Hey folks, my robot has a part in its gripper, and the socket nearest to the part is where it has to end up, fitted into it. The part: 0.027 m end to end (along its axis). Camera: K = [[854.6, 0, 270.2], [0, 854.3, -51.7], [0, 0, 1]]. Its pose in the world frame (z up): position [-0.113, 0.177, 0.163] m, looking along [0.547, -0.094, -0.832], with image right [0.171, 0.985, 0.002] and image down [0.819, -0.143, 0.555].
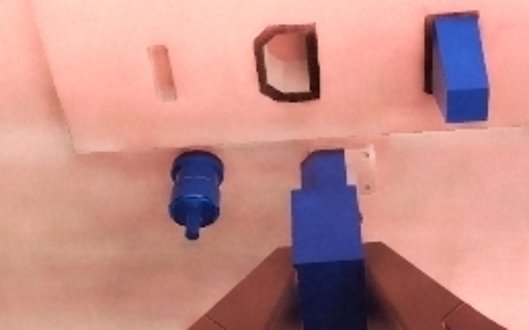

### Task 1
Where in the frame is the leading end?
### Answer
(324, 181)
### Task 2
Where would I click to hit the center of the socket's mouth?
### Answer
(286, 65)
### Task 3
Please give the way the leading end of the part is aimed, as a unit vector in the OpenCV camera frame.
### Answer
[0.00, -0.54, 0.84]
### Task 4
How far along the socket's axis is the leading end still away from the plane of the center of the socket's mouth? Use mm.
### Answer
31.2 mm
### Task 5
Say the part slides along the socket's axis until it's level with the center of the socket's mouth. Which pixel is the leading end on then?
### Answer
(317, 74)
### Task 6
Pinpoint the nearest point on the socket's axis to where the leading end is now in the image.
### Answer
(289, 170)
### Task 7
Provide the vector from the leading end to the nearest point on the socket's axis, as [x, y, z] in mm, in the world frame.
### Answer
[-4.2, -6.5, 0.0]
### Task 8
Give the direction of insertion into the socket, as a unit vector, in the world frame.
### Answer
[0.00, 0.00, -1.00]
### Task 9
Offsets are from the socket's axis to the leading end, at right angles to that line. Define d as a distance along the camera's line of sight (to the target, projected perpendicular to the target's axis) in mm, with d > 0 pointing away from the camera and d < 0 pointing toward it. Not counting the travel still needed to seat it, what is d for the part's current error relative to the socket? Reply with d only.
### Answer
3.4
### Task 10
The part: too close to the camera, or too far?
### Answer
Too far
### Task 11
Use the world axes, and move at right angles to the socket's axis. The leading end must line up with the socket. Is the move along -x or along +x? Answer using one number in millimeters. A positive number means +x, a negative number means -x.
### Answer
-4.2
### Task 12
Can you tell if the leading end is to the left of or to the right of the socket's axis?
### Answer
Right
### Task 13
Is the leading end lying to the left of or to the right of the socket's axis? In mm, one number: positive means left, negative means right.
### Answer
-7.0
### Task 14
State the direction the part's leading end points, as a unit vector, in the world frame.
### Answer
[0.02, 0.00, -1.00]
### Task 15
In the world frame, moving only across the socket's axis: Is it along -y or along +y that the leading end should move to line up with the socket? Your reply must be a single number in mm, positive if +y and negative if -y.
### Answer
-6.5
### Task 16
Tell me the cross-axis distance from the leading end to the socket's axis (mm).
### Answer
7.8 mm
